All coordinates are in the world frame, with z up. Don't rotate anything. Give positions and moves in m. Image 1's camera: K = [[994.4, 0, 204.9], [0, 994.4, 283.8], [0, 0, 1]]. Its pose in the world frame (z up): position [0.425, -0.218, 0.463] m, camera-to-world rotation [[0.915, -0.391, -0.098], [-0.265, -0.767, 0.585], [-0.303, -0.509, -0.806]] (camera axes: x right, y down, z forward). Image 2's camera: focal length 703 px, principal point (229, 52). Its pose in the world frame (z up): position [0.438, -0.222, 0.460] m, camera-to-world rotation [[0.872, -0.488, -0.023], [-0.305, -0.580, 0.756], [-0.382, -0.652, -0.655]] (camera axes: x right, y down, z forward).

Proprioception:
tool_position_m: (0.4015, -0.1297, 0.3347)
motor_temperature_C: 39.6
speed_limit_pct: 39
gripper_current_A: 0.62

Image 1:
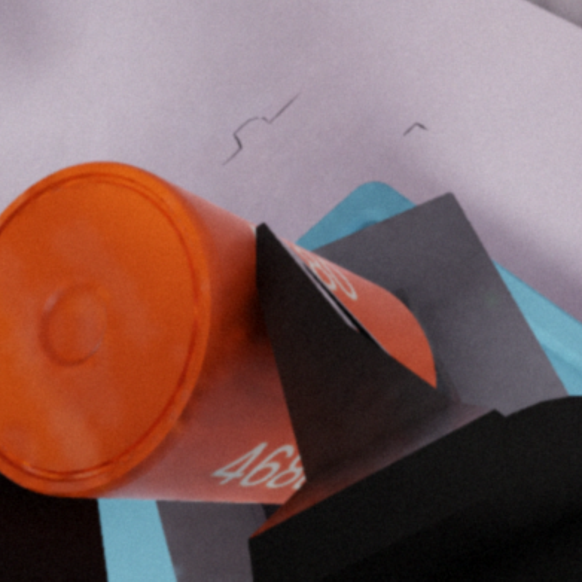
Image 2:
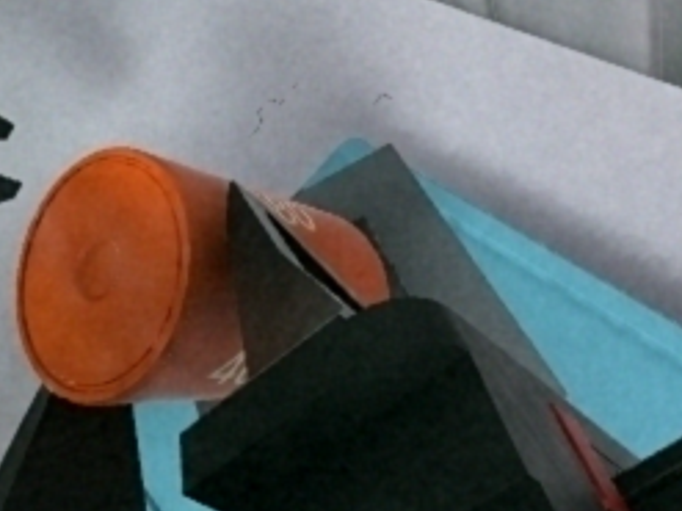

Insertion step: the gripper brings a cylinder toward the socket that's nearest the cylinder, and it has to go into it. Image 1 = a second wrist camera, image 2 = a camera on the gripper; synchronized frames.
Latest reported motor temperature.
39.6 C
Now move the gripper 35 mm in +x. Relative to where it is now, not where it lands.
(0.0350, 0.0000, 0.0000)
